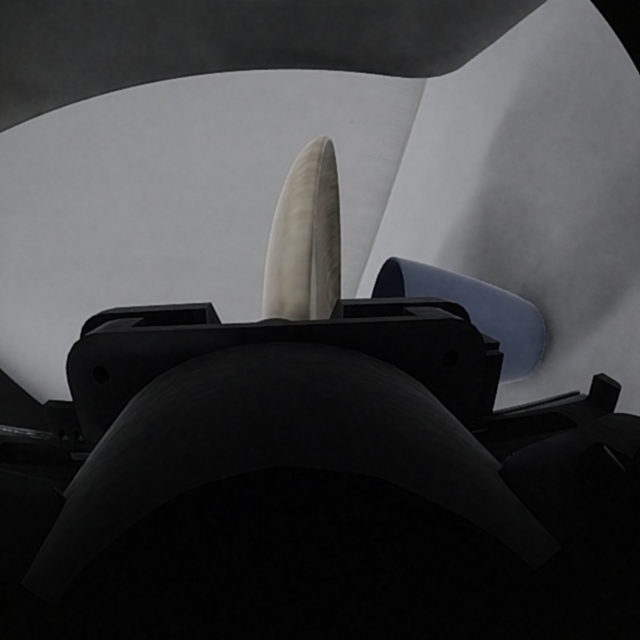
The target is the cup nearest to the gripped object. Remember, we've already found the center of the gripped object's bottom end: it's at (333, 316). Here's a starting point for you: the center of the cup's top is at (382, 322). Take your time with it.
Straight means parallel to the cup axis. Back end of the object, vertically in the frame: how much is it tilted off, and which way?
6°, down
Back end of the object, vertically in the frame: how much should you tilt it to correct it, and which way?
6°, up
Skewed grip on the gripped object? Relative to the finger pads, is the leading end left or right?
Right
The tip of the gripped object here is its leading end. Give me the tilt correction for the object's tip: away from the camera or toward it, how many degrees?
Away from the camera, 11°
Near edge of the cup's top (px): (405, 325)
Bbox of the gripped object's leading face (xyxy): [309, 135, 341, 498]
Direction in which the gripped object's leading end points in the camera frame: [0.99, 0.03, -0.10]
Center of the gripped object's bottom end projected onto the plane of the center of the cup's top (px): (382, 322)
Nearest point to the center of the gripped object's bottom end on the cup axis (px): (333, 316)
